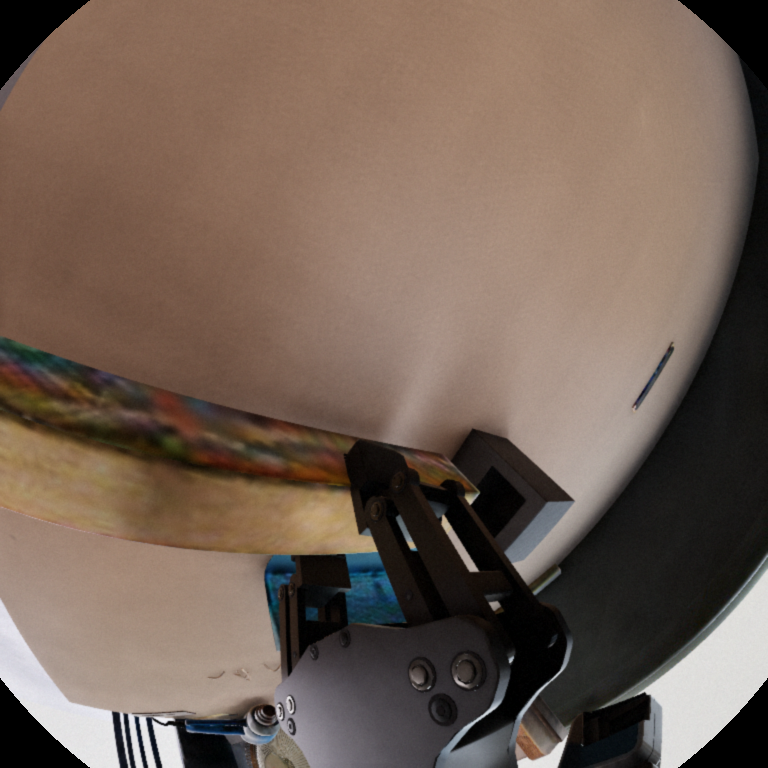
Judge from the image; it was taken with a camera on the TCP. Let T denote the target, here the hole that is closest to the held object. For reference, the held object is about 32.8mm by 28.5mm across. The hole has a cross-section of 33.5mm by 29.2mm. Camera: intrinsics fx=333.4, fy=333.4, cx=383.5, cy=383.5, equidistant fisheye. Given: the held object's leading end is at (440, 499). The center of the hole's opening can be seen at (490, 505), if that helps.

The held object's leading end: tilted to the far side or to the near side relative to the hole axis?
Far side

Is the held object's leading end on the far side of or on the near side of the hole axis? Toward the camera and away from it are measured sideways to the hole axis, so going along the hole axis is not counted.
Far side

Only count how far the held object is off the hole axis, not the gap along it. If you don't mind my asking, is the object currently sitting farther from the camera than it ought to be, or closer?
farther

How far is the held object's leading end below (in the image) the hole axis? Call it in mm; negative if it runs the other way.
-2.4
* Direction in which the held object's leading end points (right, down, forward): [0.74, 0.26, 0.62]
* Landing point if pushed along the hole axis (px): (487, 501)
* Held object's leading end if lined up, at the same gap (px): (443, 504)
